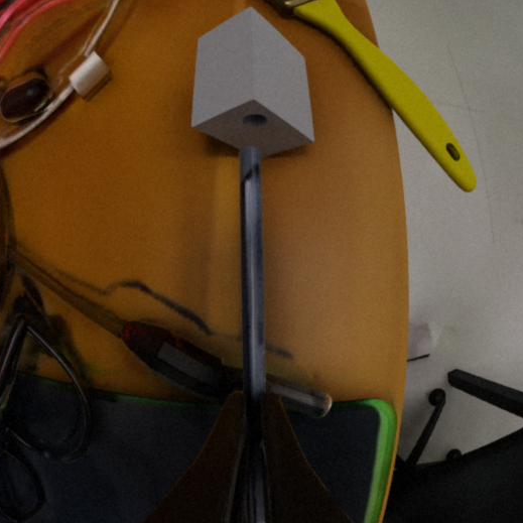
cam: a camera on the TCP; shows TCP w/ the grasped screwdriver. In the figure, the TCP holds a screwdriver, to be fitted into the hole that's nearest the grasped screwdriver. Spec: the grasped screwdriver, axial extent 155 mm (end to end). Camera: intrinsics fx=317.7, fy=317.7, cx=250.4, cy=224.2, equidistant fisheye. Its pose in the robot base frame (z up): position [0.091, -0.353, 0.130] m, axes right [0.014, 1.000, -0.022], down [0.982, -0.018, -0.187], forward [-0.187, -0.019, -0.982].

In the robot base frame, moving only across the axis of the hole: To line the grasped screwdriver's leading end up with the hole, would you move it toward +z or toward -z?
+z

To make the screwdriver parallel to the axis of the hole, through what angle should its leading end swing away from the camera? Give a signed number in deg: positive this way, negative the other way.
0

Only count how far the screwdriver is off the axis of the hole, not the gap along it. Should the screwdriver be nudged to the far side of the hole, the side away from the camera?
No

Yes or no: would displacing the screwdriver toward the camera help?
Yes

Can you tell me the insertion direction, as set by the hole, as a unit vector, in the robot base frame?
[-1.00, 0.00, 0.00]

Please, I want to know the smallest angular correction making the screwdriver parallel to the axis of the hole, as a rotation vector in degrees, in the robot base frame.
[0, 0, 0]

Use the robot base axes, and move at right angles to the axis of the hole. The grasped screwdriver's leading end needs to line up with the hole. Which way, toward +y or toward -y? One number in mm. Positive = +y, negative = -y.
2.0

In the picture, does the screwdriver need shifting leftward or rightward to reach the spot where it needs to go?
It needs shifting rightward.

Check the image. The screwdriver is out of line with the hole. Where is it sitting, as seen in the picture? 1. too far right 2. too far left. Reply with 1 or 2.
2

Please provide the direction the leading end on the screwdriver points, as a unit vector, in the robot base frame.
[-1.00, -0.01, 0.00]

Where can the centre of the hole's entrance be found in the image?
(255, 120)

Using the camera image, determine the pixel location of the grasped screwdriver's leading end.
(249, 150)

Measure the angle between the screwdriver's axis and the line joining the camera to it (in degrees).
66°

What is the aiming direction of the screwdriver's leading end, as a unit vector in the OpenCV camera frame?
[-0.02, -0.98, 0.19]

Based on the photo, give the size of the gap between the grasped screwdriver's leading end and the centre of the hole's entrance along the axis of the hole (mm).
9.8 mm

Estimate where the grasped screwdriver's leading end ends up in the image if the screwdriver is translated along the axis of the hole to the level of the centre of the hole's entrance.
(249, 125)

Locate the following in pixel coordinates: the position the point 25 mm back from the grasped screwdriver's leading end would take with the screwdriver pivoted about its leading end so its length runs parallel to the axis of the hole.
(251, 222)
